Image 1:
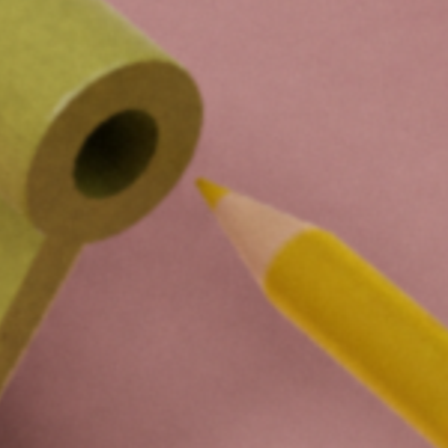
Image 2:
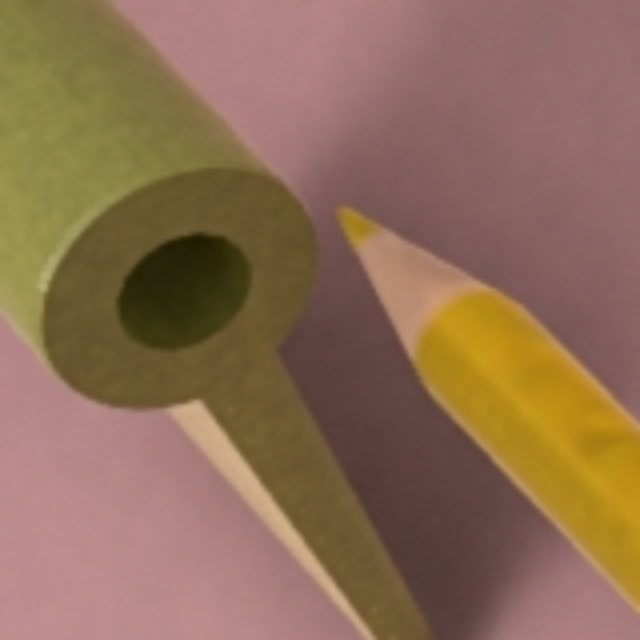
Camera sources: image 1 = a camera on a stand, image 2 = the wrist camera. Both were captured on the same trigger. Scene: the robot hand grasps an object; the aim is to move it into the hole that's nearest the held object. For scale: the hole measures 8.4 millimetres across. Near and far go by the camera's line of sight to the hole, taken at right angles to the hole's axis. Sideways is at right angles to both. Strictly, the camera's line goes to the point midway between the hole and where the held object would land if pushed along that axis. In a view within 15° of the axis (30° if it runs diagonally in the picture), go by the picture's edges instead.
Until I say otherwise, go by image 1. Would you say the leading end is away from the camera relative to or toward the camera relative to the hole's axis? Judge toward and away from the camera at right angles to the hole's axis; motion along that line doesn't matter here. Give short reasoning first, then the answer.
Image 1: leading end at (198, 181), hole at (116, 154)
Image 2: leading end at (341, 211), hole at (185, 292)
Let g be the gap along the axis, d the offset away from image 1's camera, and s the offset downward in image 1
s ≈ -2.8 mm
In image 1 it looks 6.5 mm out along the axis: 0.78 g + 0.63 d + 0.01 s = 6.5
In image 2 it looks 10.2 mm across the axis (right is positive): 0.89 d - 0.46 s = 10.2
Solving: g = 0.3 mm, d = 10.0 mm
=> Away
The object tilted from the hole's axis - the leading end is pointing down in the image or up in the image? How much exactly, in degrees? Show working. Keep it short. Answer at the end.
Leading end at (198, 181)
20 mm back along its center line: (355, 314)
If it were straight, that would be at (352, 316)
The difference has a component of 3.4 px up in the image
At about 12.86 px/mm, that's 3.4 / 12.86 = 0.3 mm
Its tail end leans asin(0.3 / 20) = 1° that way, so its leading end points down in the image
=> Down, 1 degree
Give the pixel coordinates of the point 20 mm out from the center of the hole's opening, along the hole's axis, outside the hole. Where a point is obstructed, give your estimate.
(271, 294)
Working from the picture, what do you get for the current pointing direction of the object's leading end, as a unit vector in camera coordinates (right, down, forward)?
[-0.58, -0.56, 0.59]
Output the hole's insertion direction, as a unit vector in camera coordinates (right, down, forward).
[-0.57, -0.57, 0.59]
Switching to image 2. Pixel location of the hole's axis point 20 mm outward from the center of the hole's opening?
(377, 505)
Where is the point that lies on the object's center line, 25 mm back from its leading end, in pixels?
(587, 463)
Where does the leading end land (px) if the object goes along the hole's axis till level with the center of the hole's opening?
(338, 208)
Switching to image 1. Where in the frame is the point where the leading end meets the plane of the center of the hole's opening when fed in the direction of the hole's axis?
(195, 179)
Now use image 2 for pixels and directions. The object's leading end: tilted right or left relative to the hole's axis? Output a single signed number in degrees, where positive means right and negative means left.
0
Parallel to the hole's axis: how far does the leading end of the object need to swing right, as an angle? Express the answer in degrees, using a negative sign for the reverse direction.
0
